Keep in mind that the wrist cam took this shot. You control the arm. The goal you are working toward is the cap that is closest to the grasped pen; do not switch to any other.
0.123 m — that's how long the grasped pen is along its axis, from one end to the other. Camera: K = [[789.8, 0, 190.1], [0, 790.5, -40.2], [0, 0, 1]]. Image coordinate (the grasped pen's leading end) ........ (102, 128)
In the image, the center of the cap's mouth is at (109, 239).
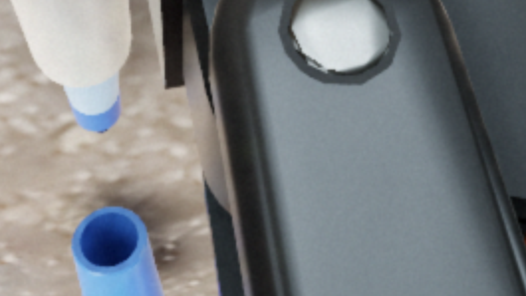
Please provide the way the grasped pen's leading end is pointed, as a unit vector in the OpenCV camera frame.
[0.01, 0.59, 0.80]
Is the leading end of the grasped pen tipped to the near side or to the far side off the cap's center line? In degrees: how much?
13 degrees to the far side
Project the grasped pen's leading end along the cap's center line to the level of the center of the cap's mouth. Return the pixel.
(125, 234)
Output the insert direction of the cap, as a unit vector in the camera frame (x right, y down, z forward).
[0.06, 0.75, 0.66]
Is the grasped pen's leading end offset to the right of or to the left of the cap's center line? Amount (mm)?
3 mm right
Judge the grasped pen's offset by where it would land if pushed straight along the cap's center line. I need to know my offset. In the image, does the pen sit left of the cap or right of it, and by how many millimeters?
Right of it, 3 mm
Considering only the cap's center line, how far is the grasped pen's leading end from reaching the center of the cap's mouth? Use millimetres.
34 mm
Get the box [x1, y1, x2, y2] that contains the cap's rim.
[80, 212, 137, 266]
